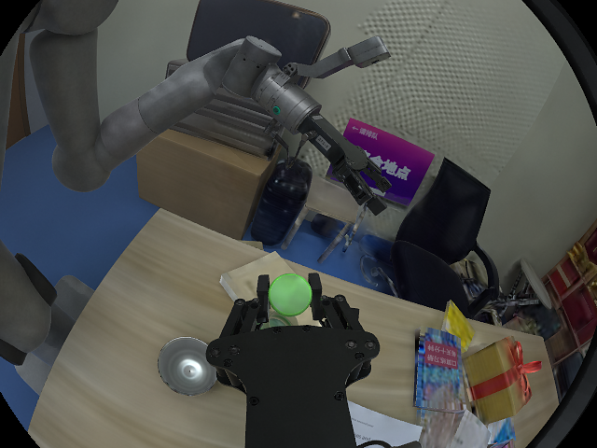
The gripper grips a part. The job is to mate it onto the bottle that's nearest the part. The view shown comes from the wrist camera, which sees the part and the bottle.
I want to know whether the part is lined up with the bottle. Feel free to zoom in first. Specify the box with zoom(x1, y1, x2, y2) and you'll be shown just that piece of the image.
zoom(230, 260, 330, 360)
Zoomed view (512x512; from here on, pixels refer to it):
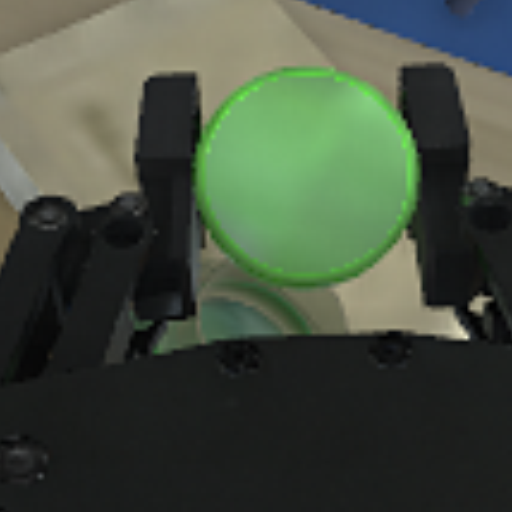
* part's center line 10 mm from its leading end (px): (303, 178)

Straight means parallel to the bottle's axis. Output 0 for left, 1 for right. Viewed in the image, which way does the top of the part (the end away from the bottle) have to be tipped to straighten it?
1

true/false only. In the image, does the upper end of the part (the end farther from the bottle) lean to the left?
true

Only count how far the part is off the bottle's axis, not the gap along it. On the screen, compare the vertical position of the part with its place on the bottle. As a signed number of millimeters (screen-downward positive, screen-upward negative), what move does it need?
+15 mm

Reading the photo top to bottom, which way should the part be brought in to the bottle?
Toward the bottom
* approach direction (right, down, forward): [-0.36, 0.68, 0.64]
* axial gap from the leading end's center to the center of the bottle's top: 17 mm
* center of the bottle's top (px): (270, 323)
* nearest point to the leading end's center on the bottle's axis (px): (309, 278)
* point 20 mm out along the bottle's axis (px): (315, 271)
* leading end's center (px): (303, 186)

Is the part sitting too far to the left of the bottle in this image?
Yes

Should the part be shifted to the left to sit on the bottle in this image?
No

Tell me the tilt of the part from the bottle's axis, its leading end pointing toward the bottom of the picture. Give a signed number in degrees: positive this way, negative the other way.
-23
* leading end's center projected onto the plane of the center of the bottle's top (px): (266, 237)
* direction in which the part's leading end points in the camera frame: [-0.03, 0.41, 0.91]
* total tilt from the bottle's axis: 29°
